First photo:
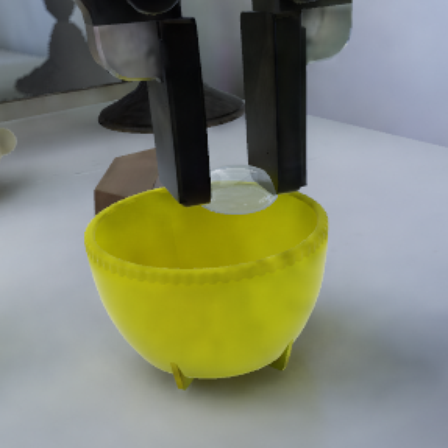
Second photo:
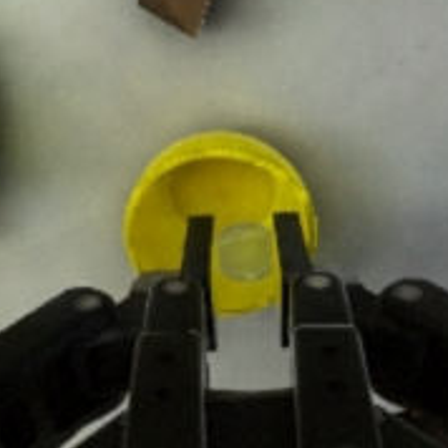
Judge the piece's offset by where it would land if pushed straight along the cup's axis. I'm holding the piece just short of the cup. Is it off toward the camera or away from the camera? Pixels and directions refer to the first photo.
It's off away from the camera.
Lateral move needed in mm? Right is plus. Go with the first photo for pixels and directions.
-7.7 mm
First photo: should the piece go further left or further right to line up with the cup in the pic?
further left
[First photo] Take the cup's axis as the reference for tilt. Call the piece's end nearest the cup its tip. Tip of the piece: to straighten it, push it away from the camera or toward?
Toward
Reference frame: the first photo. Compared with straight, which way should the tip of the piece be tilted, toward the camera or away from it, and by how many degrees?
Toward the camera, 4°
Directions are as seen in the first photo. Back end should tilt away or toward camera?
away
